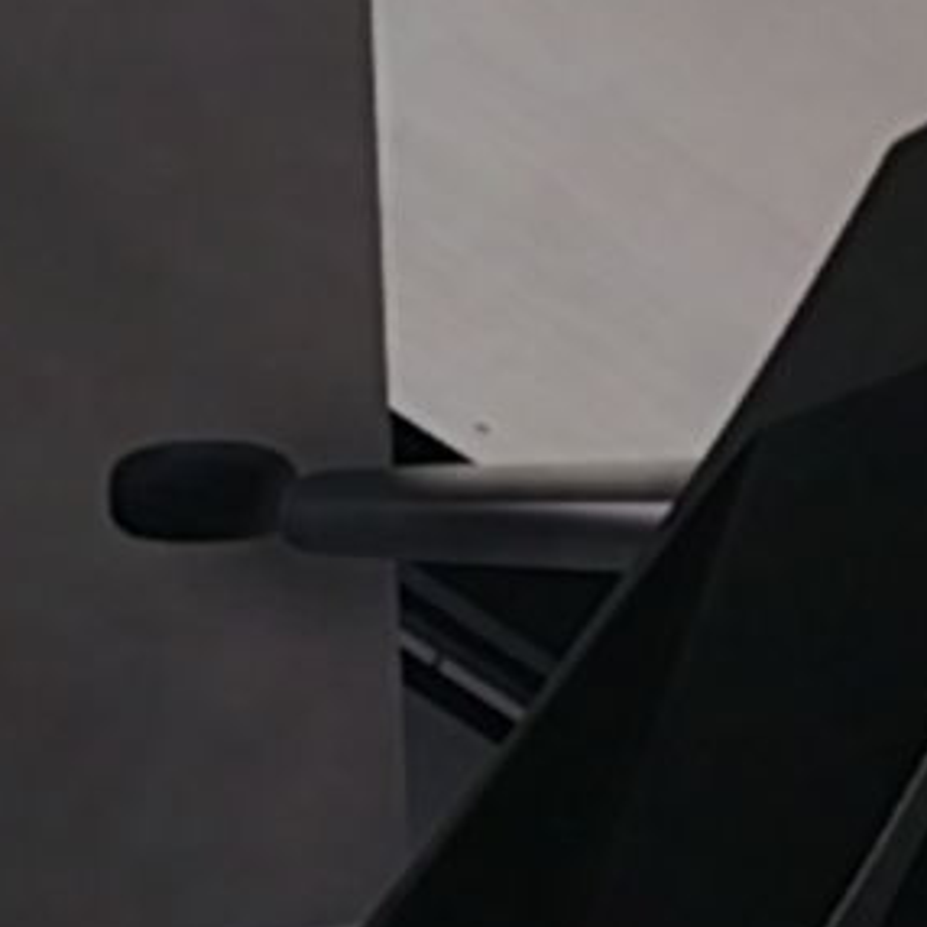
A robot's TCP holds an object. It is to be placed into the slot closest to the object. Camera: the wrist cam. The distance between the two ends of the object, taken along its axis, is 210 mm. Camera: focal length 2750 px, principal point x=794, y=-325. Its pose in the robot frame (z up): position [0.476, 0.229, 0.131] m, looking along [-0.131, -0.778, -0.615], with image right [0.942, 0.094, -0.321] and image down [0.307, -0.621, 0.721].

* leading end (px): x=345, y=512
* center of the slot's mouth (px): x=205, y=491
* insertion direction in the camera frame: [-0.57, 0.37, 0.73]
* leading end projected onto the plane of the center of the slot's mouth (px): x=316, y=521
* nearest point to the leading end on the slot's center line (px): x=233, y=480
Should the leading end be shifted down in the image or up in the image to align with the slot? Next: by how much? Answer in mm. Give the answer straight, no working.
up, 4 mm
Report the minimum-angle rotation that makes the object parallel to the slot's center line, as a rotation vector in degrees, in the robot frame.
[-9, 5, -2]
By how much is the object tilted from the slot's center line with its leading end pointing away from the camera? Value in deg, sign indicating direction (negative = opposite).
9.2
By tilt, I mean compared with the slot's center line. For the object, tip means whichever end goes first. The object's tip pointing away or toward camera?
away
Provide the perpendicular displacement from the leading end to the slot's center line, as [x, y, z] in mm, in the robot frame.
[-6.2, 3.7, 1.9]
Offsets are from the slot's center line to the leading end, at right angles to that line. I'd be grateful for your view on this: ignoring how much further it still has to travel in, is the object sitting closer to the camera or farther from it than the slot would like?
farther
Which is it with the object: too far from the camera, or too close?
Too far from the camera, 6 mm.
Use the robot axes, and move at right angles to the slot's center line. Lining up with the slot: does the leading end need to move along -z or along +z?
+z
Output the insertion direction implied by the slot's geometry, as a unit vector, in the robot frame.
[-0.52, -0.86, 0.00]
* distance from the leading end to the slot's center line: 7 mm
